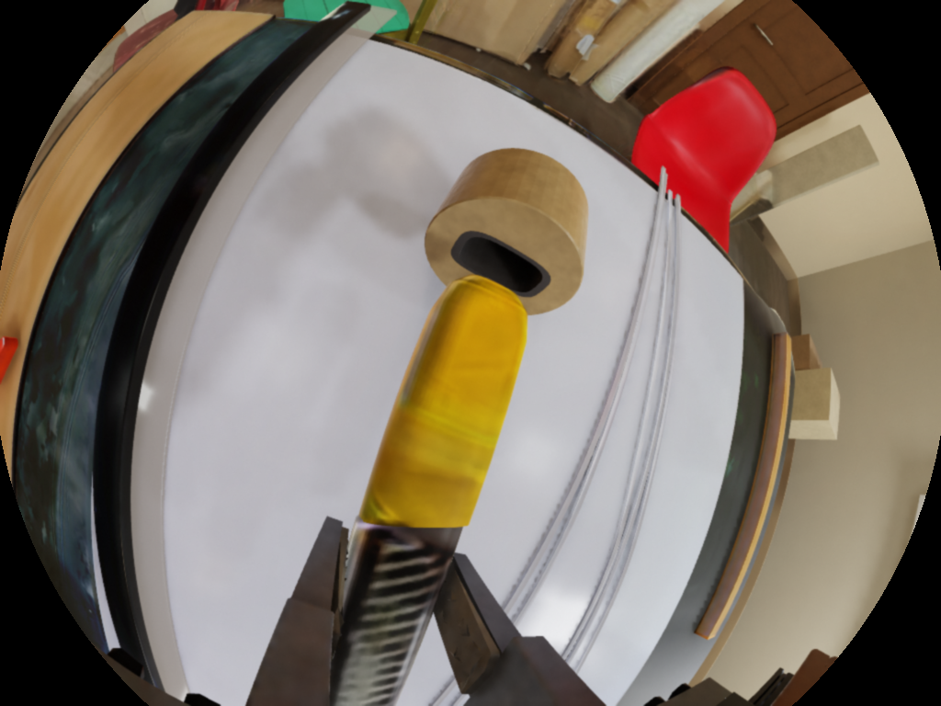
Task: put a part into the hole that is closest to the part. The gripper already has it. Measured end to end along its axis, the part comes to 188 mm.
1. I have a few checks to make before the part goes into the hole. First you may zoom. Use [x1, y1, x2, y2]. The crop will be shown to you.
[210, 90, 740, 620]
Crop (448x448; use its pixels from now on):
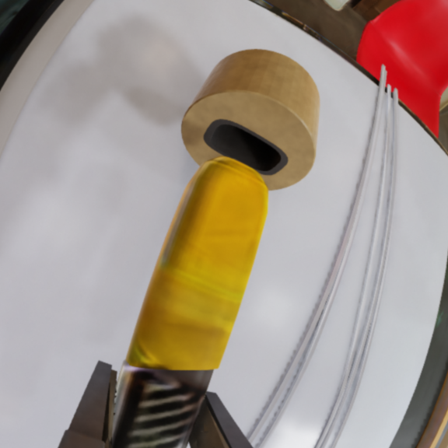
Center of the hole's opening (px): (245, 148)
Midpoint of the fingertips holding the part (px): (152, 400)
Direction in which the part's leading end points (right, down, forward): [0.29, -0.90, 0.33]
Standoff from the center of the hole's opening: 18.0 mm
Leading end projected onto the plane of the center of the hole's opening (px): (250, 132)
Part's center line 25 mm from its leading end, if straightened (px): (218, 224)
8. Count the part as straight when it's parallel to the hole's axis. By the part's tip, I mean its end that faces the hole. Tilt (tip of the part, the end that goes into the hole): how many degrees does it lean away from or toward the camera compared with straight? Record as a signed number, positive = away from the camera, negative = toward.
-8°
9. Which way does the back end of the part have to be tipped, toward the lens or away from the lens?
Toward the lens
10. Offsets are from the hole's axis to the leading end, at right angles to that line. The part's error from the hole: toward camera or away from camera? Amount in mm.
Toward camera, 10.3 mm.
